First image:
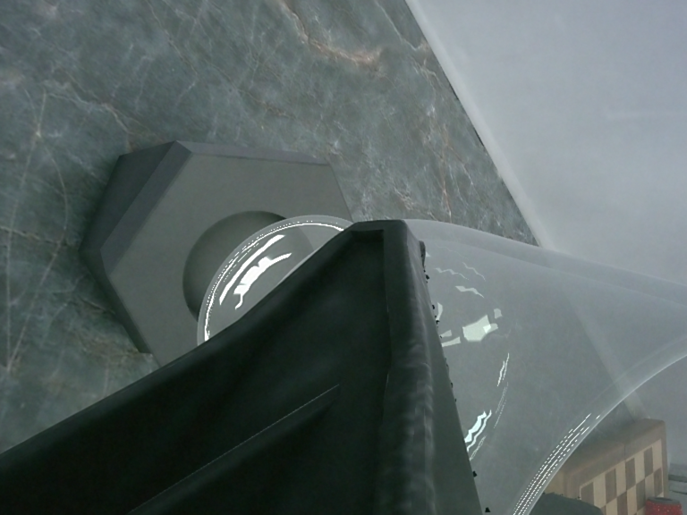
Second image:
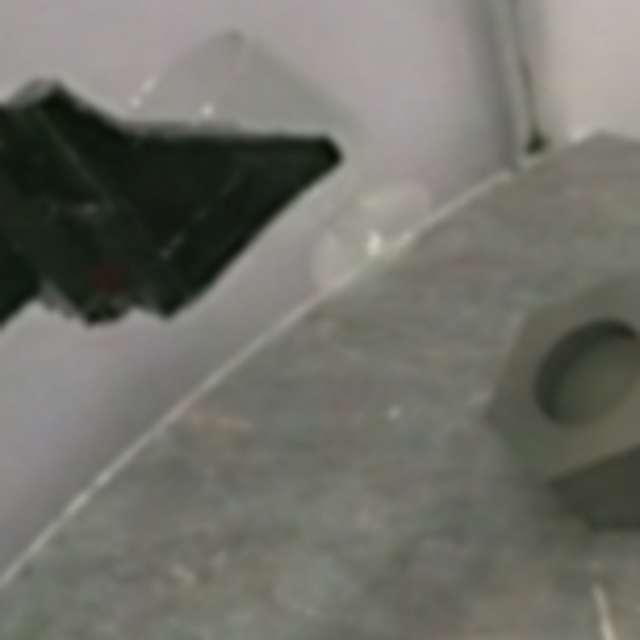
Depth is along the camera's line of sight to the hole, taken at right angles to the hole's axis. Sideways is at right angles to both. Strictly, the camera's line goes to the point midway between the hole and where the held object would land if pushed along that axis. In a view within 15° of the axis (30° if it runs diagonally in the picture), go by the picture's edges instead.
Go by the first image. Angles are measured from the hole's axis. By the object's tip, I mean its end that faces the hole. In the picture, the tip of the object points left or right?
left
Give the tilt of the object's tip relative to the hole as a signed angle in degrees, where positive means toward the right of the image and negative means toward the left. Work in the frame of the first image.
-3°
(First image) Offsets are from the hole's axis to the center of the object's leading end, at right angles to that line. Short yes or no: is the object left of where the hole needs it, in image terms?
Yes
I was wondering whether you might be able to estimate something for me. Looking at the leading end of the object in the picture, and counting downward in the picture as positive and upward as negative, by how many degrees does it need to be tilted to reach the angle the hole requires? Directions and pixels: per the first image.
-4°
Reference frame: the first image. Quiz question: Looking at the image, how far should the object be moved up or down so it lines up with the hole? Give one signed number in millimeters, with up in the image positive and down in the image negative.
-27 mm
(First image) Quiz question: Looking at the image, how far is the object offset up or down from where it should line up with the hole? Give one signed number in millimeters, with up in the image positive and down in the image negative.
+27 mm
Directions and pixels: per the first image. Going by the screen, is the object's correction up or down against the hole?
The correction is down on the screen.
